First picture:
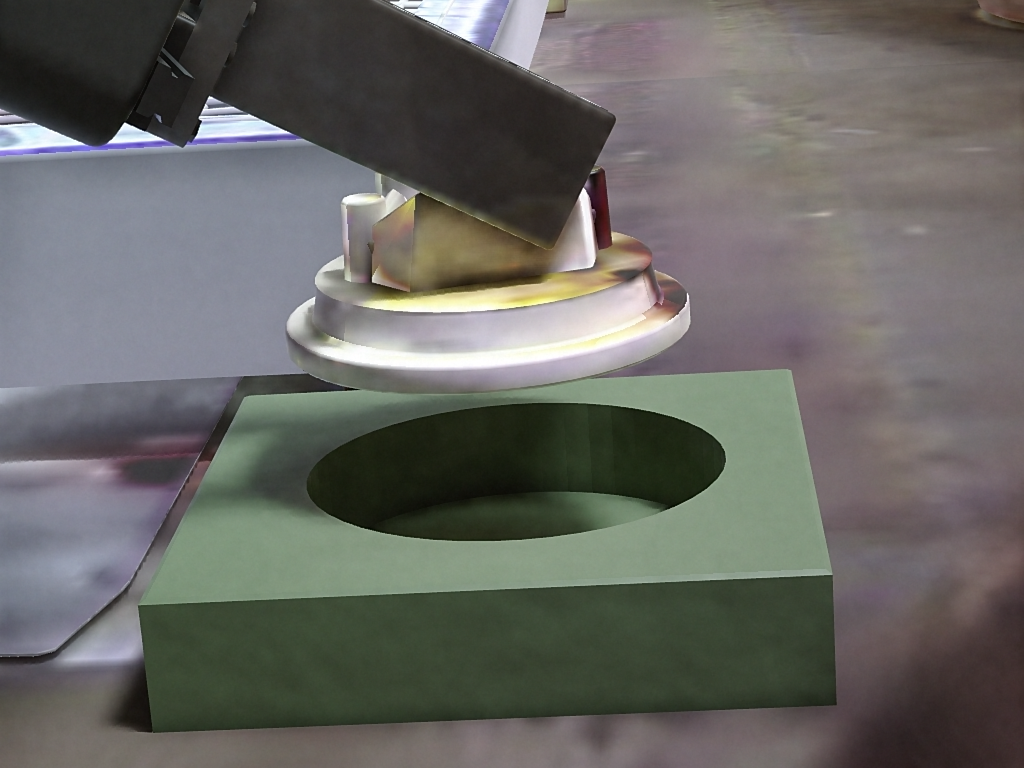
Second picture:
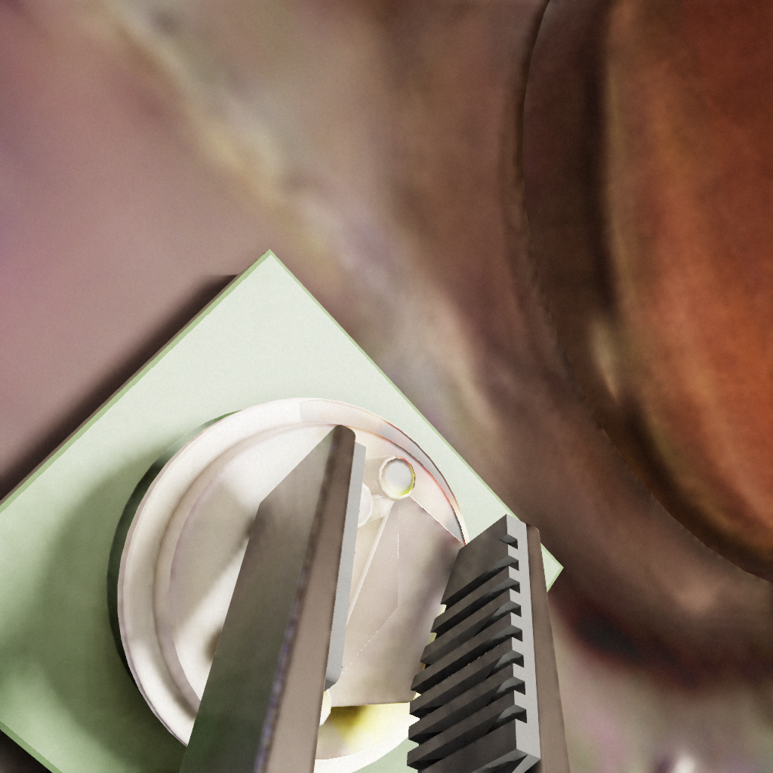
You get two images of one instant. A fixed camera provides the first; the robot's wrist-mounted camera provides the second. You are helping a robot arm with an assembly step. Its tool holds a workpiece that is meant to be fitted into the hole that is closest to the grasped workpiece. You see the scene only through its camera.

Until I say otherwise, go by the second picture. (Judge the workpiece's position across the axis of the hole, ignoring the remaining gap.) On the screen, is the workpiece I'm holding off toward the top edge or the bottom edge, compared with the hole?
bottom
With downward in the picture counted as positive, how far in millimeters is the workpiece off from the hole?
+1.0 mm
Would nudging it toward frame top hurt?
No
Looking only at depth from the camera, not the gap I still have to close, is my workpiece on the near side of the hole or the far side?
It's on the near side.
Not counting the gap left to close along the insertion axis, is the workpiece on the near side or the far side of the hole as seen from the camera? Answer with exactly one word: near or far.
near
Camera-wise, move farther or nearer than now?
Farther
